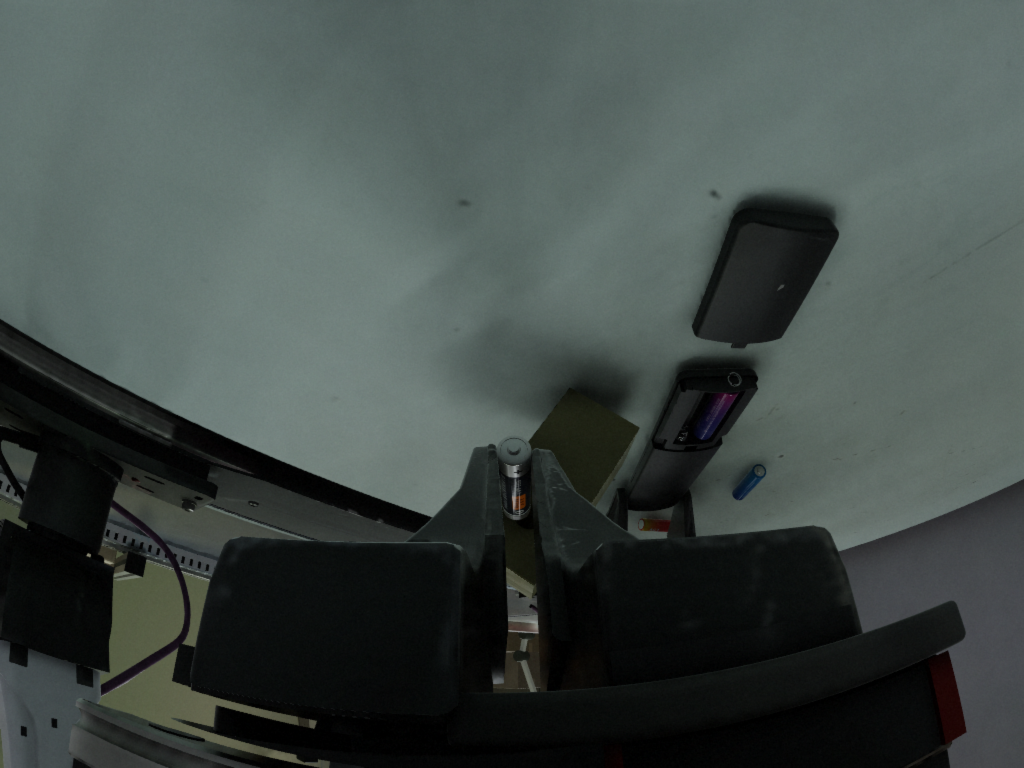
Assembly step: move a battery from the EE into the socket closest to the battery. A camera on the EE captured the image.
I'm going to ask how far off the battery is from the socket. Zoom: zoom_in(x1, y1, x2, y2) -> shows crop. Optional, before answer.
zoom_in(470, 460, 570, 560)
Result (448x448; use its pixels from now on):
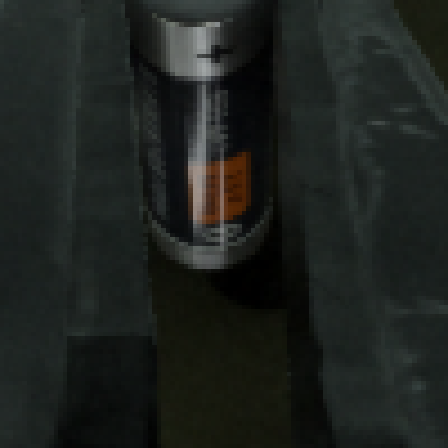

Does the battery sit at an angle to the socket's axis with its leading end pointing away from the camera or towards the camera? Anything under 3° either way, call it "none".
Towards

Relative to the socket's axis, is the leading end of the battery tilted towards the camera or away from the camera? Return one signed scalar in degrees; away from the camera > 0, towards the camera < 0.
-4.6

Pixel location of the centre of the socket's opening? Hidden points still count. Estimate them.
(269, 238)

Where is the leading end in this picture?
(209, 215)

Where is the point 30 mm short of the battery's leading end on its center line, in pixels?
(200, 44)

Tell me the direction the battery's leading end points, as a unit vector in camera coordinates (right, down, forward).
[0.03, 0.61, 0.79]

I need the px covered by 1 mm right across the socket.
12.0

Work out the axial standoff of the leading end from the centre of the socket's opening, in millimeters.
6.9 mm

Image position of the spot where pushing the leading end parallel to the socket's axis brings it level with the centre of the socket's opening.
(209, 240)
